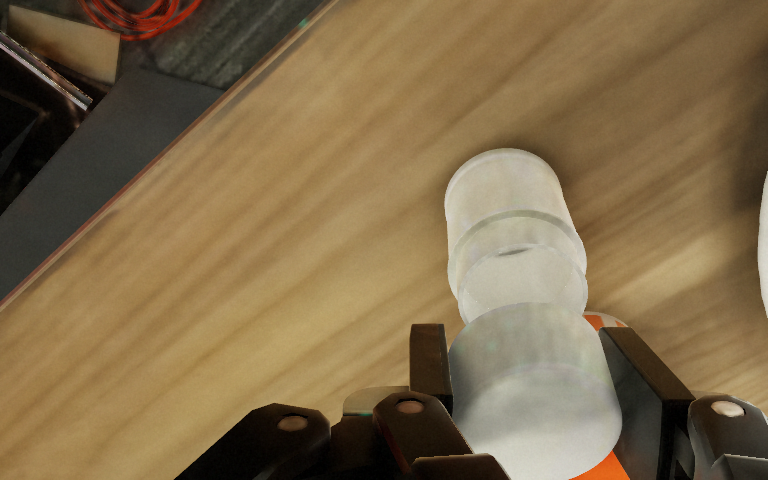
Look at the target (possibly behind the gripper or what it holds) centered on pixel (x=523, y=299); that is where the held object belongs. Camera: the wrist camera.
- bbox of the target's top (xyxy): [458, 244, 587, 350]
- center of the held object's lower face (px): (523, 361)
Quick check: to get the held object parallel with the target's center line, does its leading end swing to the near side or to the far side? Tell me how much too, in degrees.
far side, 4°
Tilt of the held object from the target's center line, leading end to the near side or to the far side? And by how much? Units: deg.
near side, 4°
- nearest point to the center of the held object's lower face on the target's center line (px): (534, 350)
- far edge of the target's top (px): (533, 348)
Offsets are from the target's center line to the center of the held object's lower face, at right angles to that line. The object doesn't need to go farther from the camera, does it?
No, it doesn't.
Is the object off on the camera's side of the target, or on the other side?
the other side
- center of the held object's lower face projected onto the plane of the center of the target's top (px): (513, 309)
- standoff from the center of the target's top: 18.1 mm
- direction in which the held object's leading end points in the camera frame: [0.00, -0.58, 0.81]
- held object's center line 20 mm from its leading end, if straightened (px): (537, 430)
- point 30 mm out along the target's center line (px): (543, 390)
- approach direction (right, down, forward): [0.02, -0.53, 0.85]
